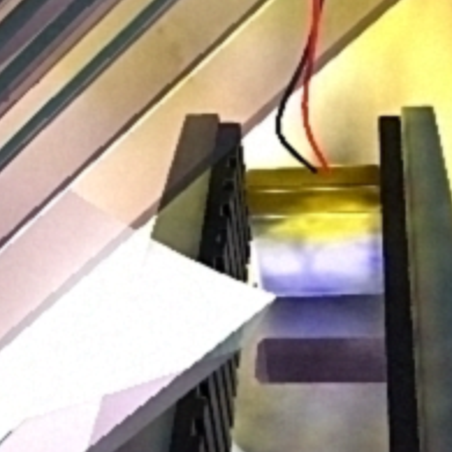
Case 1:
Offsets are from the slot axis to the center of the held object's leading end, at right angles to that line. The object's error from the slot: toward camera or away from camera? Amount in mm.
Away from camera, 12.4 mm.
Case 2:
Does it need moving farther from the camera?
No.
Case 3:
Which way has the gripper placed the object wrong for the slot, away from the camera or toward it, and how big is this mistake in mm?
Away from the camera, 12.4 mm.
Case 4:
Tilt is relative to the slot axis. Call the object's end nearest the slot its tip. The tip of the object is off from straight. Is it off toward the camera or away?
away
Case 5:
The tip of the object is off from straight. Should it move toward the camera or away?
toward
